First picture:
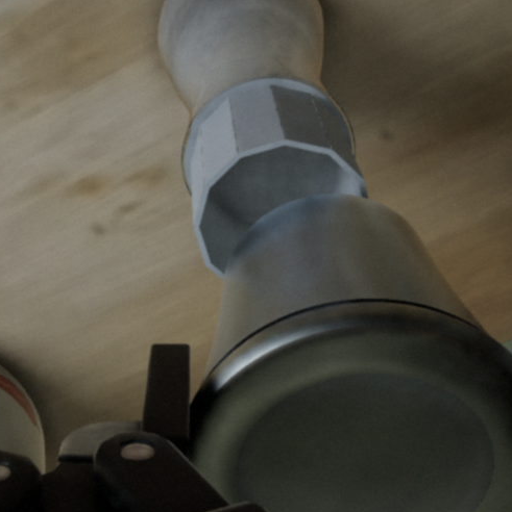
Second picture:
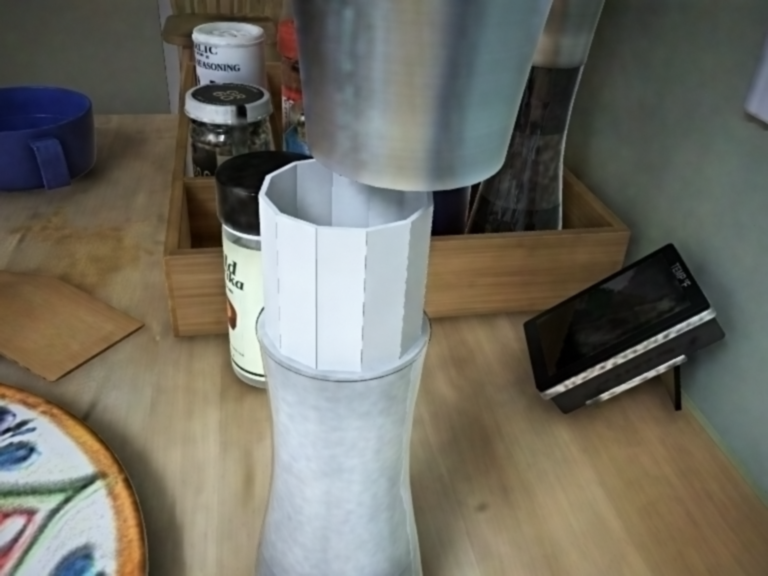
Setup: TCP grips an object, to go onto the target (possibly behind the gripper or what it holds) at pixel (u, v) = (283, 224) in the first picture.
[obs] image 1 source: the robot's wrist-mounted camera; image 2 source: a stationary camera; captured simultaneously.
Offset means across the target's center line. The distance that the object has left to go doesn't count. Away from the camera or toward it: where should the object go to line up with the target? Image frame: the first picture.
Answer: Toward it
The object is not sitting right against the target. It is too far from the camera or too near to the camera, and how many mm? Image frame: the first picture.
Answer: Too far from the camera, by 13.4 mm.
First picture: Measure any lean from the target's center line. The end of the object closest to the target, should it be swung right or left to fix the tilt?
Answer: It should be swung left.
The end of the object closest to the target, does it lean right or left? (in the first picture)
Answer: It leans right.
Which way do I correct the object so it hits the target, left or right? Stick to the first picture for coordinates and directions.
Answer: left
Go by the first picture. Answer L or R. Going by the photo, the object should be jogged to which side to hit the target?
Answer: L
